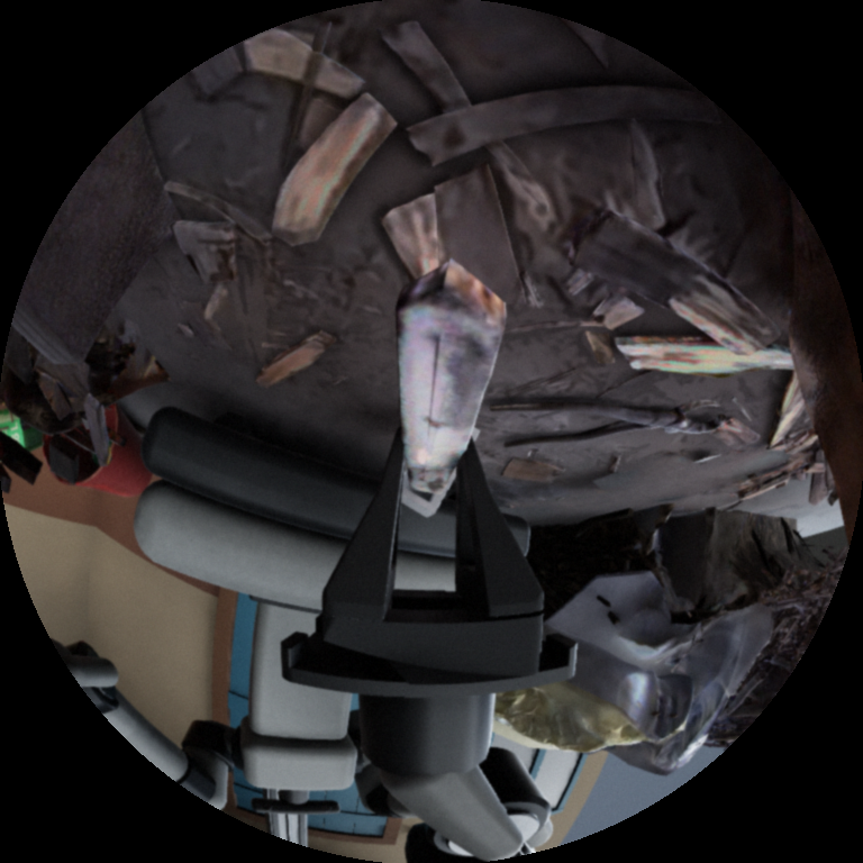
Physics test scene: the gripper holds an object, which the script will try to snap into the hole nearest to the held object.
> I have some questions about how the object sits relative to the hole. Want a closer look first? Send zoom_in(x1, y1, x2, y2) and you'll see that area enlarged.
zoom_in(370, 400, 490, 520)
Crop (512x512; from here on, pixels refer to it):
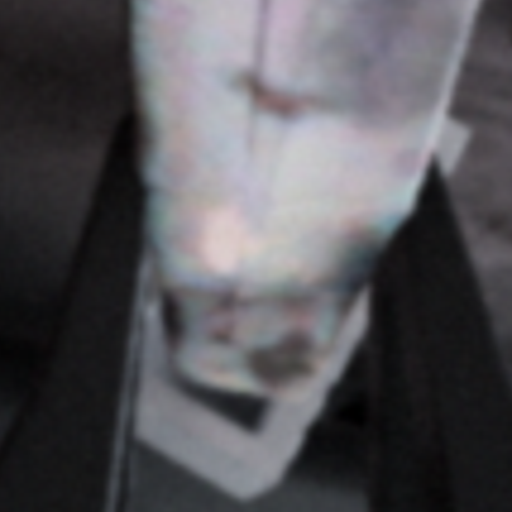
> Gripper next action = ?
Swing the object's back end 8 degrees to the right, pivoting on its leading end. Turn it 19 degrees clockwise, as seen from its back end. Move the object 4 mm to the left and 2 mm toward the top of the picture. Then guide it straight in.
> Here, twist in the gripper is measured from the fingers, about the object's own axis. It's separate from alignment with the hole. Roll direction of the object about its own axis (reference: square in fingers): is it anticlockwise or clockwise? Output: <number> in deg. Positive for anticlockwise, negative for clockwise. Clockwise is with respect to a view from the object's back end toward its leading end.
-9
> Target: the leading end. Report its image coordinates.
(241,365)
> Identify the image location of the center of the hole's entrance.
(209,362)
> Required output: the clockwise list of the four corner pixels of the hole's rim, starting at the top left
(162,286), (297,368), (257,439), (119,356)
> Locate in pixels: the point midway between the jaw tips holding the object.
(270,137)
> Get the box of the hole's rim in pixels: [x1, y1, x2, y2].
[119, 286, 297, 439]
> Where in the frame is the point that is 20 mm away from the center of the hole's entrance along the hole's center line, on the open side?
(229,337)
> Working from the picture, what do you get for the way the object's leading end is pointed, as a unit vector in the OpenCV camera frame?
[-0.05, 0.38, 0.92]
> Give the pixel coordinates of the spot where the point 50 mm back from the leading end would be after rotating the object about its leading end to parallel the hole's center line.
(310,291)
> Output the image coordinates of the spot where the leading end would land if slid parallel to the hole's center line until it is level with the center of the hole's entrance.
(231,376)
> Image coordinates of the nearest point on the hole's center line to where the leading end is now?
(218,350)
